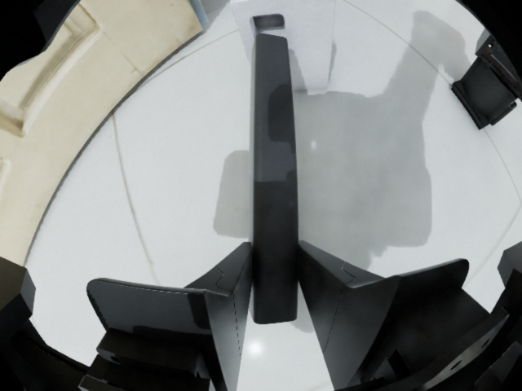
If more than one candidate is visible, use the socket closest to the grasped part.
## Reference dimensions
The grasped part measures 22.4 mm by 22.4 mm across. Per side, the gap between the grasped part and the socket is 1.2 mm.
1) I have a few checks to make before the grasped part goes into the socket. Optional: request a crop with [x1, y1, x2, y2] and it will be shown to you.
[200, 0, 370, 170]
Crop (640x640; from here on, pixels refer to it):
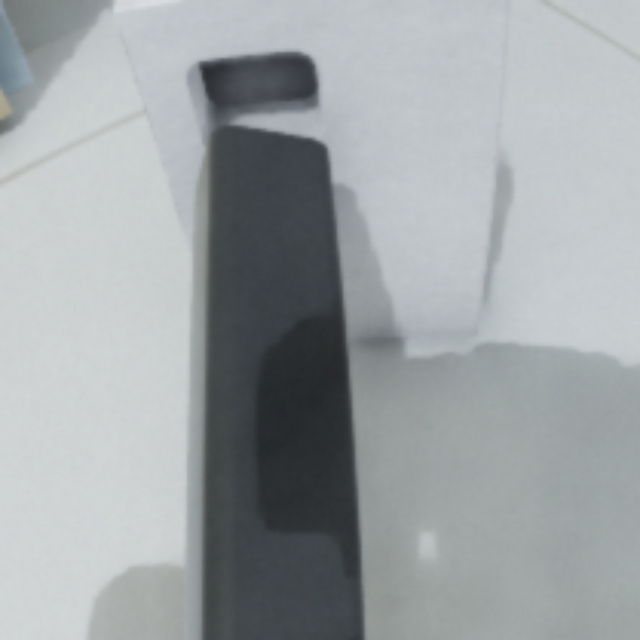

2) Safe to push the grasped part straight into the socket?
No. Tilt the grasped part's back end 4° towards the camera, pivoting on its leading end. Twist it 21° counterclockwise, as seen from its back end. Move the grasped part 6 mm towards the camera. Then guide it straight in.

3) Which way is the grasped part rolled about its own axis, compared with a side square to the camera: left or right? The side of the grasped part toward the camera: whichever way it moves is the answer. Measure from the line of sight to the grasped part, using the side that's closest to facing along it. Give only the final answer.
right
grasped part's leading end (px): [259, 171]
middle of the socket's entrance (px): [256, 104]
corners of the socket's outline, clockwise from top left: [181, 63], [313, 49], [325, 146], [206, 157]
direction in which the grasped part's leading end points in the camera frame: [0.00, -0.99, 0.15]
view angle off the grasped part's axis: 41°
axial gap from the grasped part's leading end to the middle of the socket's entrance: 15 mm
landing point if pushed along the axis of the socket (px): [259, 129]
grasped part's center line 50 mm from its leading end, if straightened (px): [260, 362]
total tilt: 4°
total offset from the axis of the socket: 6 mm
